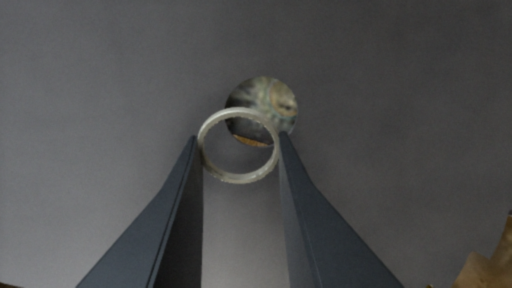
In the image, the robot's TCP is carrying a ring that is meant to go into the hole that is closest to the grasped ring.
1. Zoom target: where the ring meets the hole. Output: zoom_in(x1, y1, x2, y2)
zoom_in(100, 20, 320, 240)
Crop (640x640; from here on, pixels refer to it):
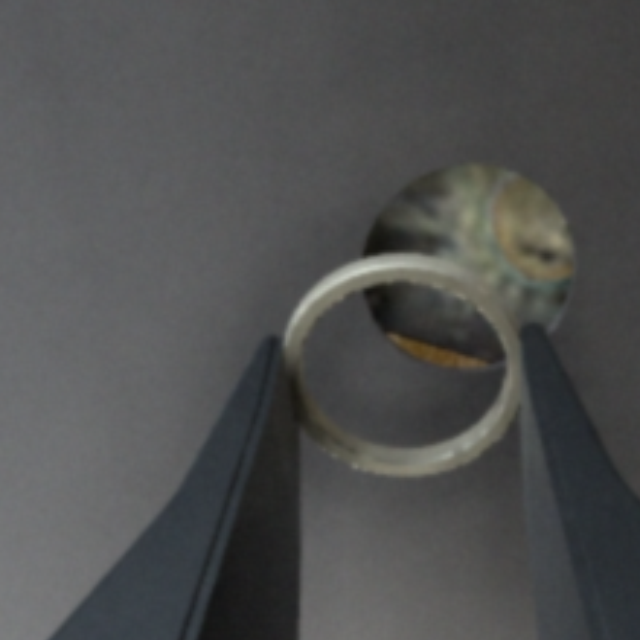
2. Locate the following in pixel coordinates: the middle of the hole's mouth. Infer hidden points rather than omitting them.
[469, 273]
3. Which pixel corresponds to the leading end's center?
[405, 364]
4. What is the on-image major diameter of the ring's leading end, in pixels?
242 px
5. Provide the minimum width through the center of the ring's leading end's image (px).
208 px
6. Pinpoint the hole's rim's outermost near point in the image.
[446, 166]
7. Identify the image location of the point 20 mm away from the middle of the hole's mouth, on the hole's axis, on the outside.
[487, 319]
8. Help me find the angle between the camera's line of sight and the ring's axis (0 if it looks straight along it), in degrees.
30°
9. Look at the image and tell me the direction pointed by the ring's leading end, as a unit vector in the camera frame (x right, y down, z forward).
[-0.02, -0.50, 0.87]
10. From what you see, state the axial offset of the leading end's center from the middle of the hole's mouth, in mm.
17 mm
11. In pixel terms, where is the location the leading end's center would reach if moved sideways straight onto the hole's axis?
[484, 311]
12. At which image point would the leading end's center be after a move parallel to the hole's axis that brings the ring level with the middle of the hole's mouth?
[400, 320]
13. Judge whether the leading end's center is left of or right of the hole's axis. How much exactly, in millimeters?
Left, 11 mm
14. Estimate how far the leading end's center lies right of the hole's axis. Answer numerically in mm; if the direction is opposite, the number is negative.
-11
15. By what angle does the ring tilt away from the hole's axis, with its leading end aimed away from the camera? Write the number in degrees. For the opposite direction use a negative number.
-7
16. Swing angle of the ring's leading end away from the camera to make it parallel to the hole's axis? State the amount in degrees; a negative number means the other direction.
7
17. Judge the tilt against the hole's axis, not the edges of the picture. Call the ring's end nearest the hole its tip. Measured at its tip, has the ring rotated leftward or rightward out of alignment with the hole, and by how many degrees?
Rightward, 6°
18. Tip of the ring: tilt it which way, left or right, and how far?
6° to the left
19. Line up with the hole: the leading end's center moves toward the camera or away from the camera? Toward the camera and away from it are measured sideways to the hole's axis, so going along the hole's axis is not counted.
Toward
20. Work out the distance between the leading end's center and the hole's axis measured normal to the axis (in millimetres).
12 mm
